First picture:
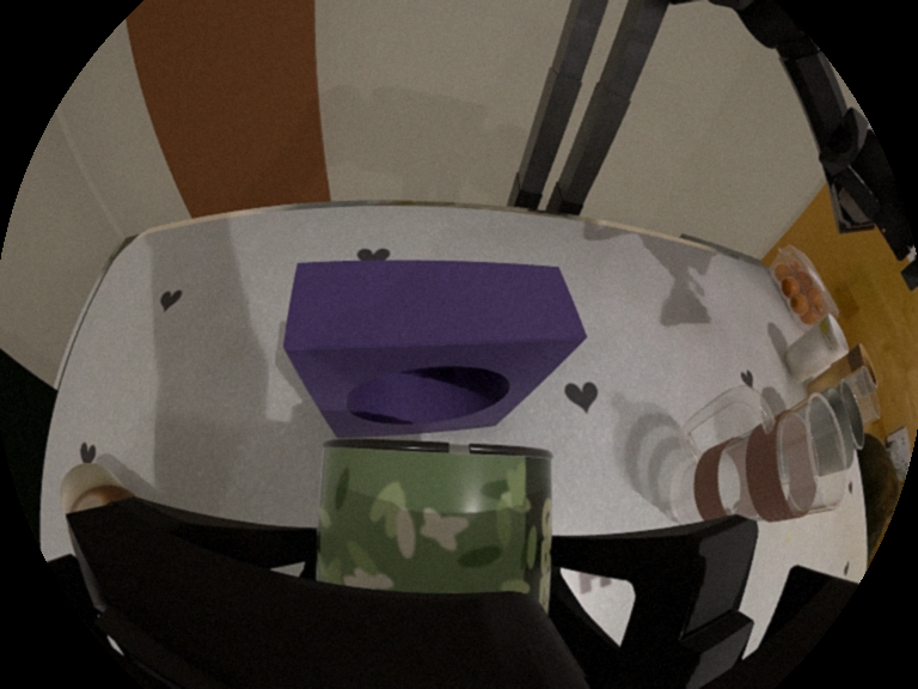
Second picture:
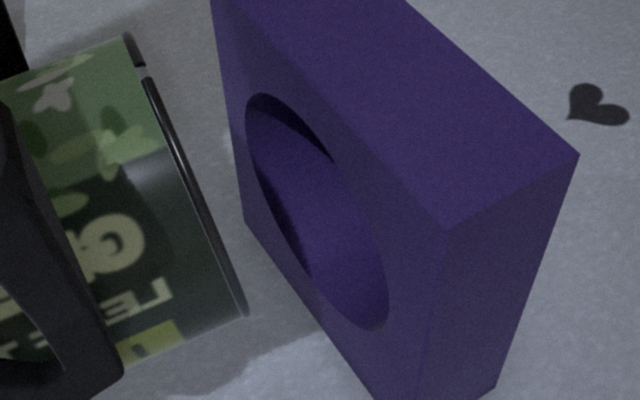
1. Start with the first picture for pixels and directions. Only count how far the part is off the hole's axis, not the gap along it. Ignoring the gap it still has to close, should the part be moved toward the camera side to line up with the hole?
No
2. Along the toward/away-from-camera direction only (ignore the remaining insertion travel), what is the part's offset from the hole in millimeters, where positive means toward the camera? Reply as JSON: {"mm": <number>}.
{"mm": 33}
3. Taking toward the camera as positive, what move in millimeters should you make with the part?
-33 mm
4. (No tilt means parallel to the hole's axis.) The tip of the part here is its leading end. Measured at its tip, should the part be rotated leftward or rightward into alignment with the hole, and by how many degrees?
Leftward, 10°
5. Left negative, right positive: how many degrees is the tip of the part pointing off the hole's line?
10°
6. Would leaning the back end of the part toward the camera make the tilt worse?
No
